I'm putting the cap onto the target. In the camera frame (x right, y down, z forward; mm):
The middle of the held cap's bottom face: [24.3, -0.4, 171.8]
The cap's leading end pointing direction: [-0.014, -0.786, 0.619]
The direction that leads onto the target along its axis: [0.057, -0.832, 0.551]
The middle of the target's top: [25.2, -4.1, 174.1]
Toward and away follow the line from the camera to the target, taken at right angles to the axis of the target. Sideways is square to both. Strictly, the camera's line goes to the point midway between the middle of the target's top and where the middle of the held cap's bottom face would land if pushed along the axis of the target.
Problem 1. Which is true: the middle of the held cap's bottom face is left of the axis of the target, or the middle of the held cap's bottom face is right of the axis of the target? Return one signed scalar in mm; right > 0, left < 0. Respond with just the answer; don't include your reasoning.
-0.6
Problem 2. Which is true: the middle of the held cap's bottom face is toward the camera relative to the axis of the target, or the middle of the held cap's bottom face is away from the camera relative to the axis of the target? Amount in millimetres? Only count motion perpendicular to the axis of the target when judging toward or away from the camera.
0.0 mm
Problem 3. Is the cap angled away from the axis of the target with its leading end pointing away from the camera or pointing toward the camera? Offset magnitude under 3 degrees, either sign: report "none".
away
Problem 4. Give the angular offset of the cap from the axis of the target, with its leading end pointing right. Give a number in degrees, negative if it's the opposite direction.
-4.7
